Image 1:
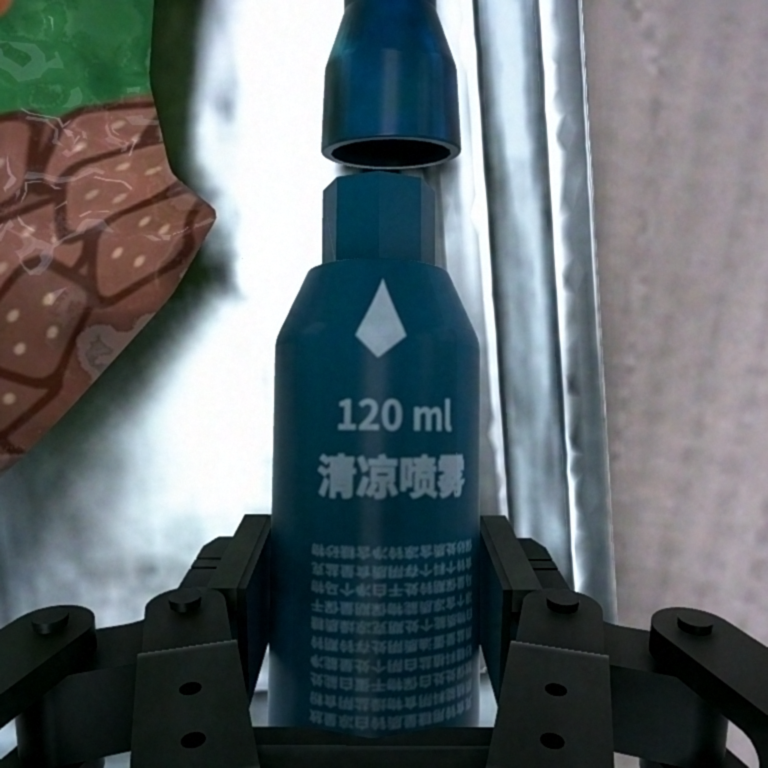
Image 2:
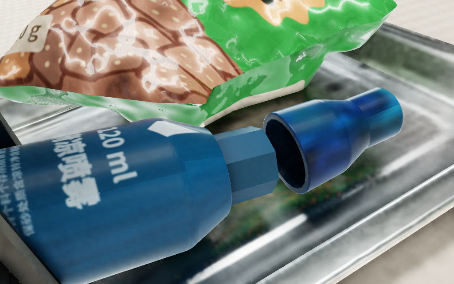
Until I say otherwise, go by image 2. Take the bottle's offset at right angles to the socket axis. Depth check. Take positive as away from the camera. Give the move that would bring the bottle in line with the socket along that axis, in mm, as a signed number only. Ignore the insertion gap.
-2
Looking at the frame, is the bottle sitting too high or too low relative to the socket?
Too high
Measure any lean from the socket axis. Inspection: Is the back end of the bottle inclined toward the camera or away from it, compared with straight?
The back end is inclined 5° toward the camera.
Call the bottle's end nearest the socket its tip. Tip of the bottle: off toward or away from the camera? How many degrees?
Away, 5°
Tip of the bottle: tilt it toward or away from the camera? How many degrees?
Toward, 5°
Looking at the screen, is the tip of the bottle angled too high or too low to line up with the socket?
Too low
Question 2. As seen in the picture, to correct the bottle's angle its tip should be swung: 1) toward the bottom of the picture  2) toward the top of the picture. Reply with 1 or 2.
2
